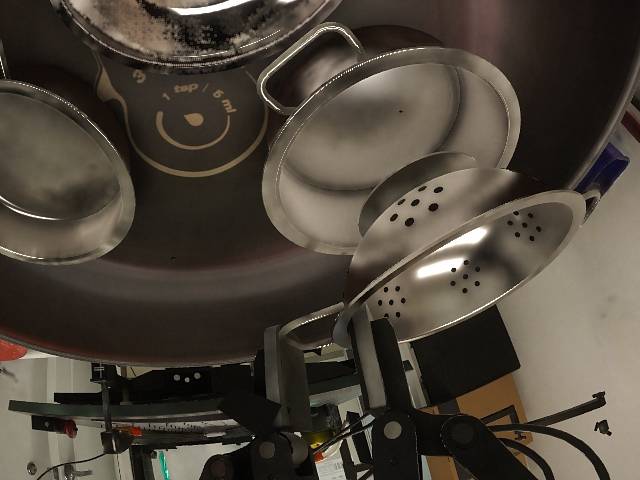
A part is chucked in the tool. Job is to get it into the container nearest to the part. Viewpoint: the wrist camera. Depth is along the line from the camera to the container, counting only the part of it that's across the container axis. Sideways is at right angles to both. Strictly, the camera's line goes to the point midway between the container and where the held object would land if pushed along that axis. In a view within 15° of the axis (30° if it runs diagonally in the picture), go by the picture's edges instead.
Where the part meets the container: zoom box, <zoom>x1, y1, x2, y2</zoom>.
<zoom>170, 0, 540, 370</zoom>
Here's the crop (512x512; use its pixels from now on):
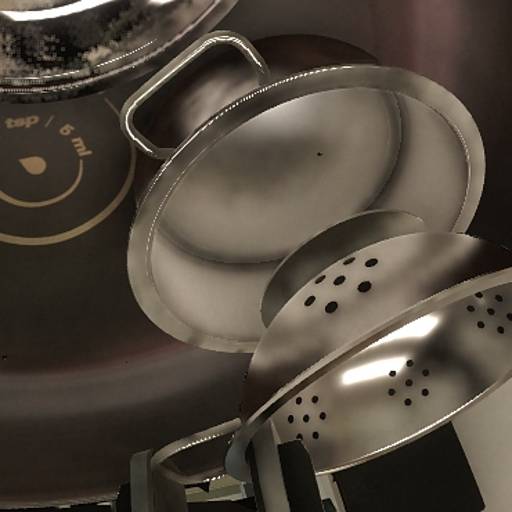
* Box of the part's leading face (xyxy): [259, 208, 430, 340]
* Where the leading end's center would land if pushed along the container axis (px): (348, 280)
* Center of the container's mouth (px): (325, 247)
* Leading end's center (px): (349, 283)

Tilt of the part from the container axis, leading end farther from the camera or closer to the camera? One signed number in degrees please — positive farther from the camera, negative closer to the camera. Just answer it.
0
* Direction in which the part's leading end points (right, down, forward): [-0.26, -0.80, 0.55]
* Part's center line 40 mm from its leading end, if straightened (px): (408, 405)

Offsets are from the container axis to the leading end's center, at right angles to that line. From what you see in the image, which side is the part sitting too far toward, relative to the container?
The right

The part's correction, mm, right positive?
-1 mm

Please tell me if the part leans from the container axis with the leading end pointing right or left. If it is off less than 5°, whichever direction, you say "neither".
neither

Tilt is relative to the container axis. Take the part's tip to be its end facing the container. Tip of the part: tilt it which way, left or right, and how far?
2° to the right

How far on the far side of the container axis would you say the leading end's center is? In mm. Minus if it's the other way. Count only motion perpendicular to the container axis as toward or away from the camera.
20

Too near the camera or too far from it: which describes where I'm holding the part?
Too far from it.
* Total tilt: 2°
